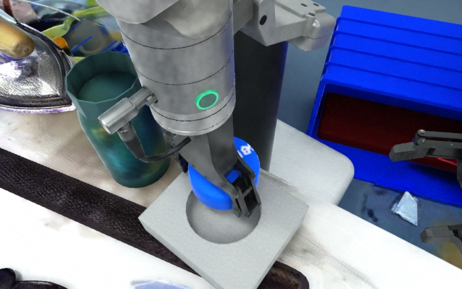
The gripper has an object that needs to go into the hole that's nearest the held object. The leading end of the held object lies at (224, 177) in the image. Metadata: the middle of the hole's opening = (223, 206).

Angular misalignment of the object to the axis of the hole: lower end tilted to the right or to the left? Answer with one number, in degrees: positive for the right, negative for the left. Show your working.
Lower end at (224, 177)
10 mm back along its center line: (223, 173)
If it were straight, that would be at (223, 172)
The difference has a component of 0.1 px to the left
At about 0.95 px/mm, that's 0.1 / 0.95 = 0.1 mm
Its top leans asin(0.1 / 10) = 1° that way, so its lower end points to the right
Final answer: +1

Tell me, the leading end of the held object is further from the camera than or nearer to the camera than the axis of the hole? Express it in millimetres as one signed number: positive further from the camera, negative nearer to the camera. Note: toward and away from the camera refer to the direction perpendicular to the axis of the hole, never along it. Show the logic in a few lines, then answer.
Lower end at (224, 177), hole at (223, 206)
Gap along the axis ≈ 3.6 mm
Pushed straight in, it lands at (224, 178)
Its miss has a component of 27.5 px further from the camera
Scale that way ≈ 0.85 px/mm
Offset = 27.5 / 0.85 = 32.4 mm
Final answer: +32.4

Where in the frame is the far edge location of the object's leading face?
(221, 147)

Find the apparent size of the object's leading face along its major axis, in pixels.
68 px

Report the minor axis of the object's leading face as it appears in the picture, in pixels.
62 px

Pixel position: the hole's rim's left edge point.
(185, 209)

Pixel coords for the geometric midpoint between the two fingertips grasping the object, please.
(214, 187)

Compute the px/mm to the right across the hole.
1.0

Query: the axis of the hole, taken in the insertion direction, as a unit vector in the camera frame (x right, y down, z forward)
[0.02, 0.57, 0.82]
